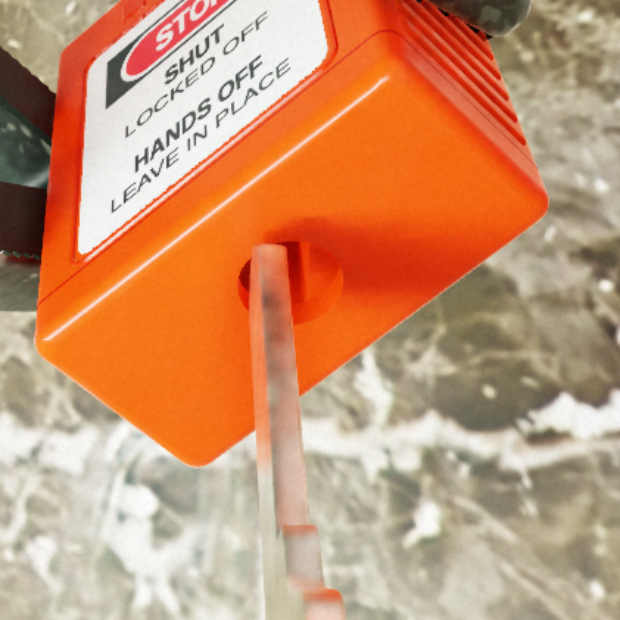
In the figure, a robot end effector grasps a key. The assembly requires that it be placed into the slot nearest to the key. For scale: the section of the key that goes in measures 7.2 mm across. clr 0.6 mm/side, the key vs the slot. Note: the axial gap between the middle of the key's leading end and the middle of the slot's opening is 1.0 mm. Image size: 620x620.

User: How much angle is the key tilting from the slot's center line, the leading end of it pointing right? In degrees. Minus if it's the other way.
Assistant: 2
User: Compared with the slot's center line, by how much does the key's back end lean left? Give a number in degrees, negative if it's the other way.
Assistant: 2
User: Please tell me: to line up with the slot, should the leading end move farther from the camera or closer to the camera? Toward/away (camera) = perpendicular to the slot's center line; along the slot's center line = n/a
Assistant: Farther
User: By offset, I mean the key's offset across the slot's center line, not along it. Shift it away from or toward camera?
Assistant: Away
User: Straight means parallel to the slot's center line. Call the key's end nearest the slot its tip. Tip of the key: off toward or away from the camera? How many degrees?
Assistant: Toward, 4°
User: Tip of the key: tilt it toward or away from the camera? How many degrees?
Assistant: Away, 4°
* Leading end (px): [265, 255]
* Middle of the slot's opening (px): [290, 283]
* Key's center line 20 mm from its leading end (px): [280, 464]
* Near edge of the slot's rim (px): [285, 241]
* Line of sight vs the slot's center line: 40°
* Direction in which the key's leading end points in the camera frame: [-0.05, -0.50, 0.87]
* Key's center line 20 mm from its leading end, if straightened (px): [287, 448]
